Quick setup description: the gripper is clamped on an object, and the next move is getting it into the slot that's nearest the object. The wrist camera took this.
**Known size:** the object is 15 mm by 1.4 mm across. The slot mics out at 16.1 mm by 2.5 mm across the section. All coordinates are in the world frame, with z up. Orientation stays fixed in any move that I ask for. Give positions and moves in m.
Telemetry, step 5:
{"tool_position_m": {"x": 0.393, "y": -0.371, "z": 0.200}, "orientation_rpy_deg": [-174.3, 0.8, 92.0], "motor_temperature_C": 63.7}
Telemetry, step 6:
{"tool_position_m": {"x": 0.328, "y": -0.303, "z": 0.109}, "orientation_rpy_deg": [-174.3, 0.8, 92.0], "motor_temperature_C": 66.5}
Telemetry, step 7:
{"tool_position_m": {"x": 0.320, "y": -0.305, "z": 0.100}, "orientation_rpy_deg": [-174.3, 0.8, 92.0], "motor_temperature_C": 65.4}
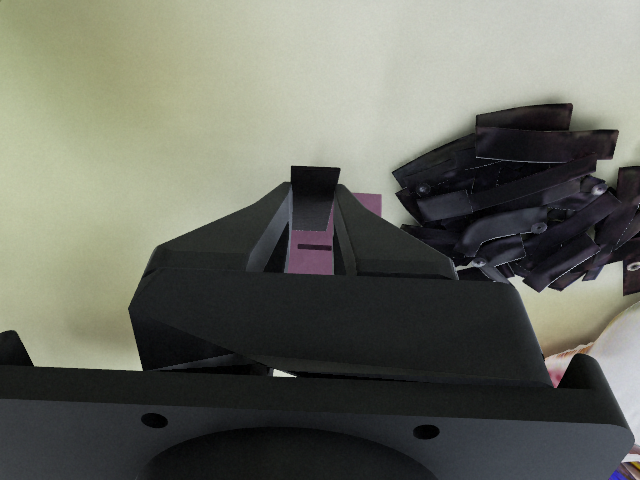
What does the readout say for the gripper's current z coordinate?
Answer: 0.100 m
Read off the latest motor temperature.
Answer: 65.4 C
